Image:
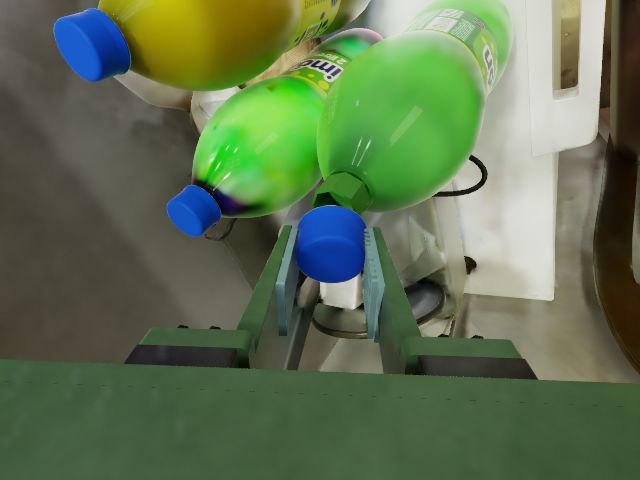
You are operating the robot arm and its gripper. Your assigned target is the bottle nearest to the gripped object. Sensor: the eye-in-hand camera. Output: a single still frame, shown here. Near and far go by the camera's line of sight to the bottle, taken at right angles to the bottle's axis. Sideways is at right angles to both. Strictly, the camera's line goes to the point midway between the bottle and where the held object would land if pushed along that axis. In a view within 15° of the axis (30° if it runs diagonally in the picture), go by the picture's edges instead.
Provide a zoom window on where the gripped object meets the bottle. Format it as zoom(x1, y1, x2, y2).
zoom(270, 150, 420, 300)
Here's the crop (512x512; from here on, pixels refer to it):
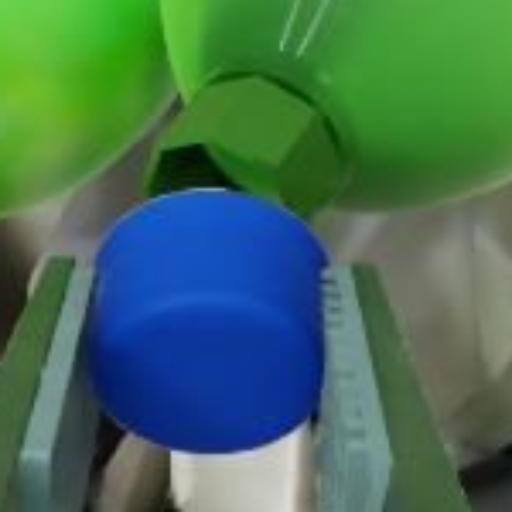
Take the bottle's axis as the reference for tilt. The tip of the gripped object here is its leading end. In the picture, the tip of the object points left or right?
left
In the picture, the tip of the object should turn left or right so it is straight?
right
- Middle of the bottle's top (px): (217, 208)
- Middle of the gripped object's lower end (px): (211, 281)
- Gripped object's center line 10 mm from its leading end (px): (209, 335)
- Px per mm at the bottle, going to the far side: 5.1
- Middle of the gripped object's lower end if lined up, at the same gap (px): (179, 259)
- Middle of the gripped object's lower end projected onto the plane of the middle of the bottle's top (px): (248, 229)
